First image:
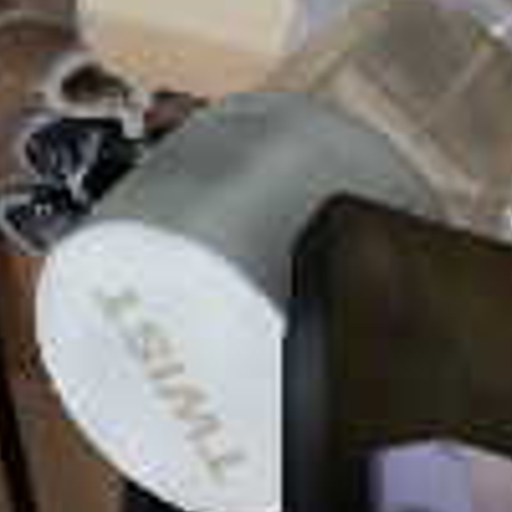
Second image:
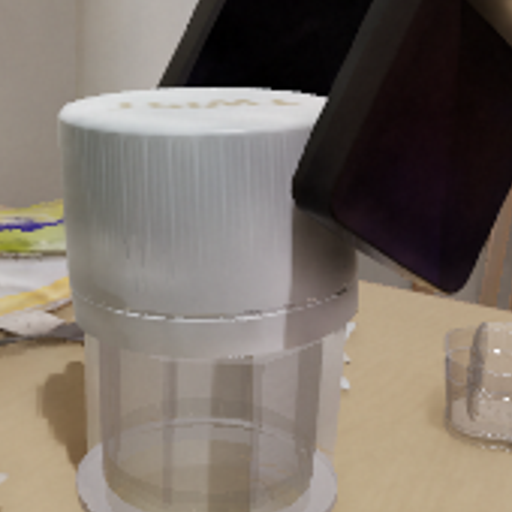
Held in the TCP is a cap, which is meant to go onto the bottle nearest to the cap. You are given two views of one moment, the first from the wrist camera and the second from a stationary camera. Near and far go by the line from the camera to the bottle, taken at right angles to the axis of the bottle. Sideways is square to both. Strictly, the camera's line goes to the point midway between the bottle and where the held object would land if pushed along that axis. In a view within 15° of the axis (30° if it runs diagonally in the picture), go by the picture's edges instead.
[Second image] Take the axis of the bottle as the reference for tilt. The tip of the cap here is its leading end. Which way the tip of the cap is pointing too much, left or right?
It points too much to the right.
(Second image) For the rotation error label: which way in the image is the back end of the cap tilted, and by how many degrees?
Left, 4.9°
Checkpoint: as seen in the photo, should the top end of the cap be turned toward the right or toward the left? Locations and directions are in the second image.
right
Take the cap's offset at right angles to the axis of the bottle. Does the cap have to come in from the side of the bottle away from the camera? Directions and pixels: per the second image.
No
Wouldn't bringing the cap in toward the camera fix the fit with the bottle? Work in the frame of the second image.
No
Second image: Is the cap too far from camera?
No
